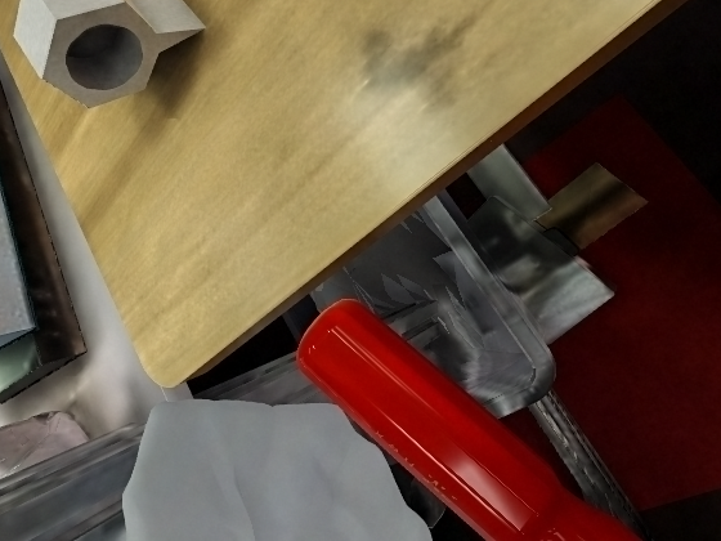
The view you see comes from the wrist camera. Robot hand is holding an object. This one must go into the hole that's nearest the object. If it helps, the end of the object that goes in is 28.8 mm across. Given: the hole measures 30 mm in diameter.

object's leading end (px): [314, 322]
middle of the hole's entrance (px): [106, 58]
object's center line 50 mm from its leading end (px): [439, 432]
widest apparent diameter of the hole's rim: 78 px
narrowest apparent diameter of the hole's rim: 65 px
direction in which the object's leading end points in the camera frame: [-0.75, -0.61, 0.25]
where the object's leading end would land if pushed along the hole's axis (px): [128, 69]
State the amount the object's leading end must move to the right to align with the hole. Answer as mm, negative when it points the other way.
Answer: -4.9
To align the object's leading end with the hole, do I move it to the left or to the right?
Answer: left
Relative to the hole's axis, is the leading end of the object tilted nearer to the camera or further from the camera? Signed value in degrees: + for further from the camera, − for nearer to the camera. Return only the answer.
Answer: -2
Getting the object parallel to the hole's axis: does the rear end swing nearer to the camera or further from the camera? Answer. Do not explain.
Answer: nearer
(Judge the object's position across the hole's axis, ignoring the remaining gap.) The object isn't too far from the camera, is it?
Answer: Yes, it is.
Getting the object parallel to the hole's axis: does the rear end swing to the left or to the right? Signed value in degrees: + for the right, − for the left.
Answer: -12
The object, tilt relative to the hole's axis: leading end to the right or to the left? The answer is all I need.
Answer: left
